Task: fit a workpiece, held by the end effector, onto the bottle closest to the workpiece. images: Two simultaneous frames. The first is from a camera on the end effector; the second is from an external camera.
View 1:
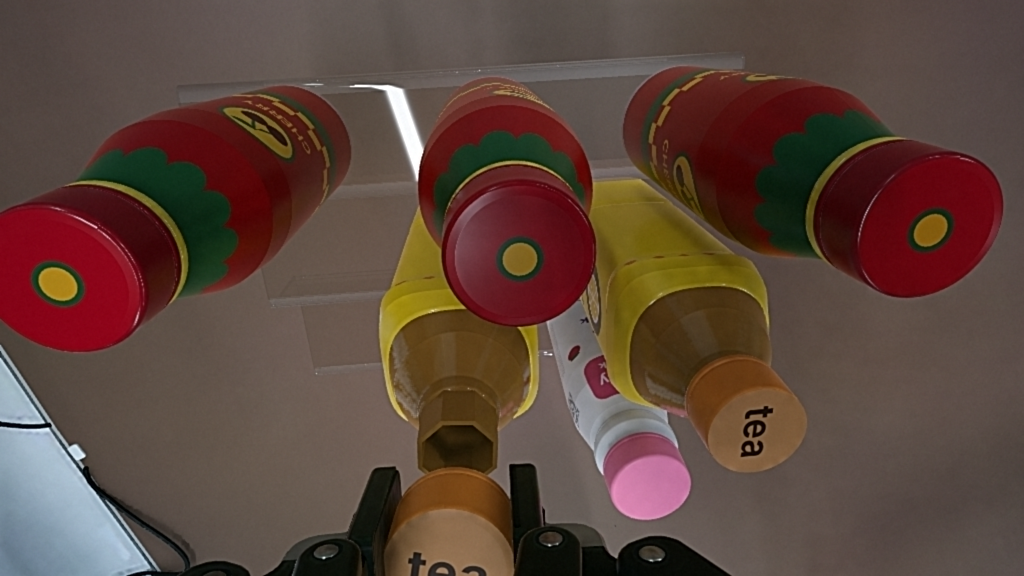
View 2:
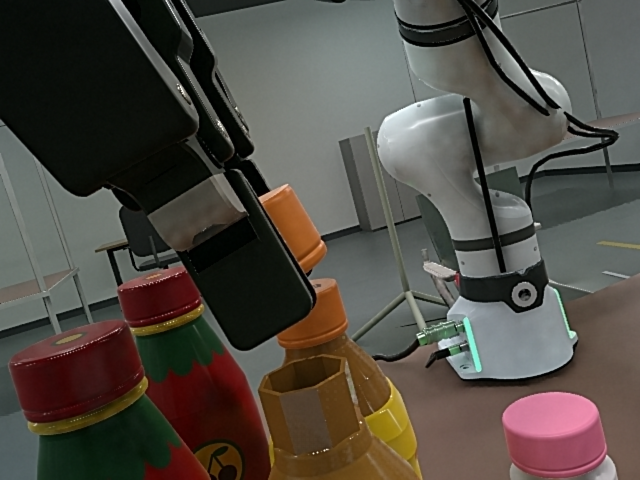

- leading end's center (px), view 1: (455, 522)
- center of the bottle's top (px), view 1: (457, 454)
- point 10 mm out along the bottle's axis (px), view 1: (456, 477)
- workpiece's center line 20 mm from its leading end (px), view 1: (448, 569)
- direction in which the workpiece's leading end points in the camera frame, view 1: [-0.01, -0.15, 0.99]
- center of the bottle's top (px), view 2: (302, 373)
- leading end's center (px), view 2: (277, 279)
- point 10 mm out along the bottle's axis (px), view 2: (293, 339)
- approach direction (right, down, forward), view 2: [0.25, 0.96, 0.14]
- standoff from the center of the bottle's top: 27 mm
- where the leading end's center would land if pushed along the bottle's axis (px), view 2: (303, 373)
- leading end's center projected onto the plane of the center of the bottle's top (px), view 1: (458, 455)
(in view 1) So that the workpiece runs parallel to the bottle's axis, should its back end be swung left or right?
right
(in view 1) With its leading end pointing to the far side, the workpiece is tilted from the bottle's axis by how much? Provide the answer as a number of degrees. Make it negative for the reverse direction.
14.0
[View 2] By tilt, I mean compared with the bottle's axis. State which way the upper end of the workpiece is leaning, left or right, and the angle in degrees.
Left, 14.4 degrees
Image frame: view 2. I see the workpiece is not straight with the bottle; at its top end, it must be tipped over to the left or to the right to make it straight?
It must be tipped to the right.
